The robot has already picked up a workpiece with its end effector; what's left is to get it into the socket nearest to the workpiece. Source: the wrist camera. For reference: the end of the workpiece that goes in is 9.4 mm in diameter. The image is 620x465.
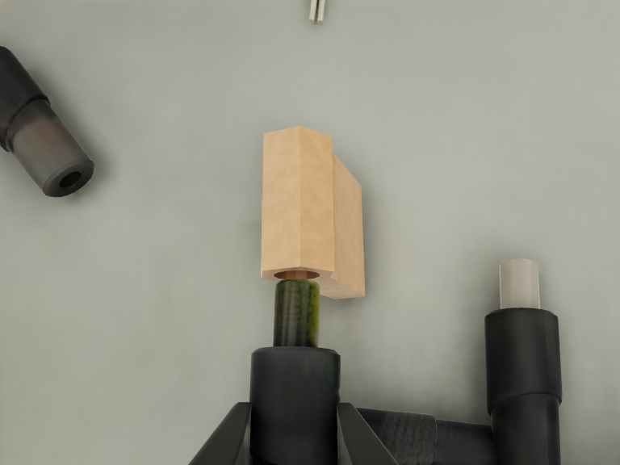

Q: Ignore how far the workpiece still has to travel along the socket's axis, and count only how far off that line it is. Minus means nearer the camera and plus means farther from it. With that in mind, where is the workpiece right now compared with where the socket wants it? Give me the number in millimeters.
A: -3.2 mm

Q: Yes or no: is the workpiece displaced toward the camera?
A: Yes

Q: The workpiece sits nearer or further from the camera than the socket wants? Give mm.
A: Nearer, 3.2 mm.

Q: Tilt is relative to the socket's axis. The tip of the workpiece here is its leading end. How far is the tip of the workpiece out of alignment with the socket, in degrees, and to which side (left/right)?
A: 2 degrees, right
